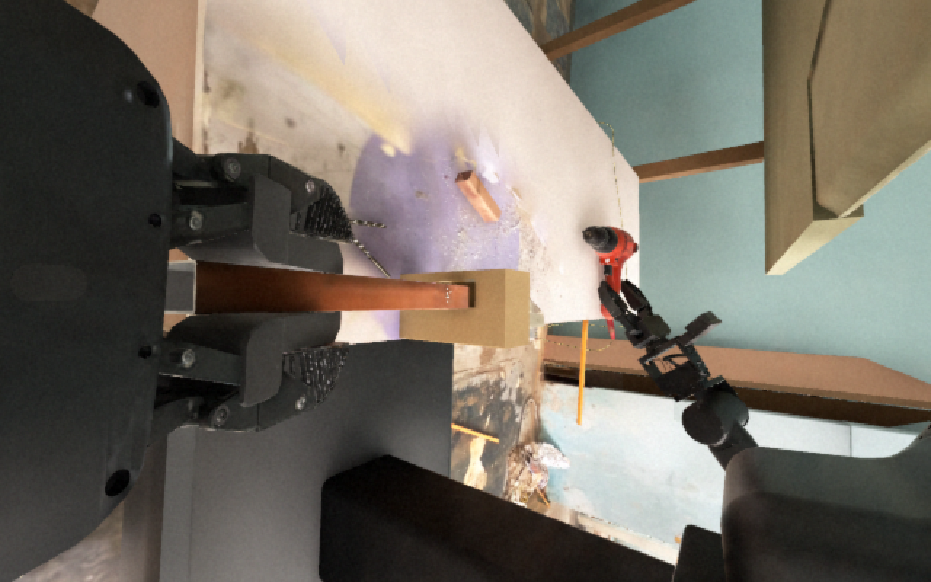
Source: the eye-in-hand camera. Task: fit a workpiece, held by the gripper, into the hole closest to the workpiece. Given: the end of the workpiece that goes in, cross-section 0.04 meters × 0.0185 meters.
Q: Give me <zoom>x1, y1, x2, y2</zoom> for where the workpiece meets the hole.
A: <zoom>220, 160, 520, 460</zoom>
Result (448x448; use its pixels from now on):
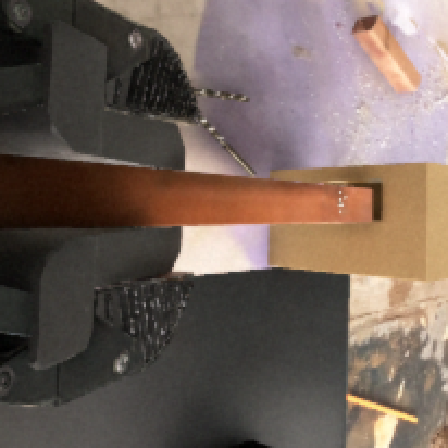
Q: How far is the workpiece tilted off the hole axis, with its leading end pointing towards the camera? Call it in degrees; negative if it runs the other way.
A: -8.3
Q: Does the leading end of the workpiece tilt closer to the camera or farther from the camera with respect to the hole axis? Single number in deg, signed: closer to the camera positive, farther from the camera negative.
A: -8.3
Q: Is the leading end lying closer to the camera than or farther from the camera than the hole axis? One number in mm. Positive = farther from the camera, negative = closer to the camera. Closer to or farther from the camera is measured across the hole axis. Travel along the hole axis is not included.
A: 2.0
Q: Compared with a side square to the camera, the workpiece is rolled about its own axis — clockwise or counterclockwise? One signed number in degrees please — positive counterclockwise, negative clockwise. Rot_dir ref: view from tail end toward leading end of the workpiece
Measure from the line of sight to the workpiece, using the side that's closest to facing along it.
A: 2.0
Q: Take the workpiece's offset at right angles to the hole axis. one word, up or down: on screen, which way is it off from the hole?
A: down
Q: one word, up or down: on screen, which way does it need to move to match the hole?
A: up
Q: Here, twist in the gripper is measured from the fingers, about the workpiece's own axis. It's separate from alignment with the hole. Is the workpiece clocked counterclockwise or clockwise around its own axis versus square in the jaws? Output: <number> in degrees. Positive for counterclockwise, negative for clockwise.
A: 2.1
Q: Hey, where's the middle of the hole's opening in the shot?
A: (350, 200)
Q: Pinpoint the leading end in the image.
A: (340, 205)
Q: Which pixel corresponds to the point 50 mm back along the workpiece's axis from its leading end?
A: (286, 203)
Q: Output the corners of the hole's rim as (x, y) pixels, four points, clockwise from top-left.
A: (321, 181), (382, 179), (381, 221), (320, 219)
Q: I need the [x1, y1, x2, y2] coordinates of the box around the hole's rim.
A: [320, 179, 382, 221]
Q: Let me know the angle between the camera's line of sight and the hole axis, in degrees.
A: 38.8°
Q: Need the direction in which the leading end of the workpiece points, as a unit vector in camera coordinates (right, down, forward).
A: [0.48, 0.03, 0.88]
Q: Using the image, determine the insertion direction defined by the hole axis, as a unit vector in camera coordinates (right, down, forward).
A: [0.60, 0.03, 0.80]
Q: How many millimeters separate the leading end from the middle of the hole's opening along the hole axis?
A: 5.5 mm
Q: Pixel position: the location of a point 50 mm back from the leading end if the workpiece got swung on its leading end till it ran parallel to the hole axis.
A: (275, 203)
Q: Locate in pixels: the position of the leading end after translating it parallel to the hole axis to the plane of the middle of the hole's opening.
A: (347, 205)
